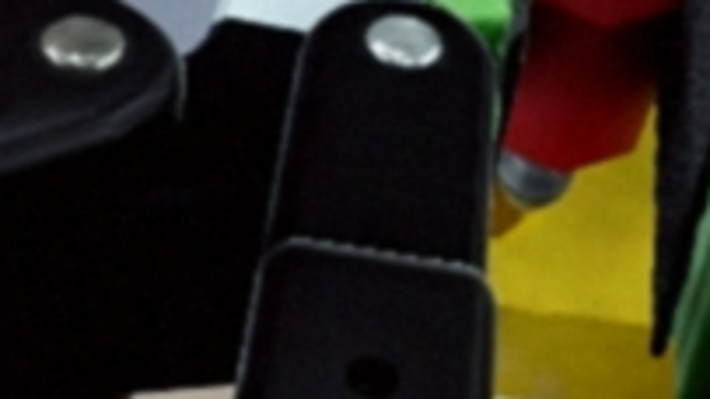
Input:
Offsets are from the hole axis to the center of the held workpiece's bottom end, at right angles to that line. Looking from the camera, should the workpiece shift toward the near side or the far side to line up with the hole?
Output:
Far side

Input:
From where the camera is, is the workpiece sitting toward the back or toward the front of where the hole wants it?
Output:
front

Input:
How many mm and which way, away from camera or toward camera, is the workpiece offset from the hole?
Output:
4 mm toward the camera.

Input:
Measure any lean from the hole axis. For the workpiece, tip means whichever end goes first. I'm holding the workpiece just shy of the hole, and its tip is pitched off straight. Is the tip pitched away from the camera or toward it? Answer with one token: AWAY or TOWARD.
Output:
TOWARD

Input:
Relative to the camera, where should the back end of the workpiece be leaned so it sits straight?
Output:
Toward the camera

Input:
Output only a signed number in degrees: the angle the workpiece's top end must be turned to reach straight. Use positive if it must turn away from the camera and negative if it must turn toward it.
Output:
-4.4

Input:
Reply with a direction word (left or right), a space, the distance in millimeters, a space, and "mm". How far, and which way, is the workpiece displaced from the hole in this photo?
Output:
right 4 mm

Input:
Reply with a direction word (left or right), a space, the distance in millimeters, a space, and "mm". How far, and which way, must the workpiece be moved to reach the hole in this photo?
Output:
left 4 mm
